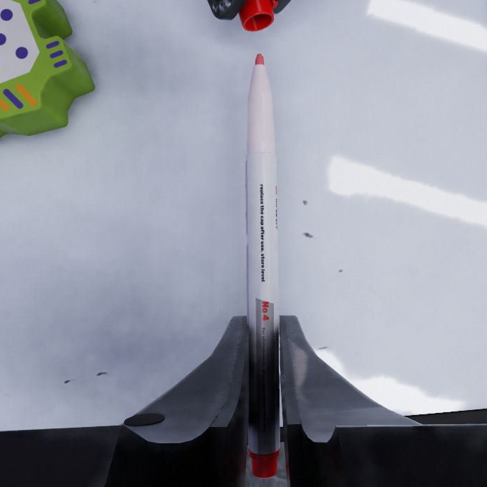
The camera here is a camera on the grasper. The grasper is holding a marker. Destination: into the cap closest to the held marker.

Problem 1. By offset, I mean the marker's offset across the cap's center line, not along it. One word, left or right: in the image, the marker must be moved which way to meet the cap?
right
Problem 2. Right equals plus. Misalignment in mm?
-2.3 mm
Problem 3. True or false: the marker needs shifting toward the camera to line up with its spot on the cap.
True
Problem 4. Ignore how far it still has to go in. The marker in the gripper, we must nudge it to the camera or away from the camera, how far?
To the camera, 2.4 mm.
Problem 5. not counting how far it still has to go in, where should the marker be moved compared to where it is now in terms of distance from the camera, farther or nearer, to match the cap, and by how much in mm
nearer, 2.4 mm
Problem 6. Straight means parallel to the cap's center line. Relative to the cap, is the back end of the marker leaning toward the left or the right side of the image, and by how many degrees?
Toward the left side, 14 degrees
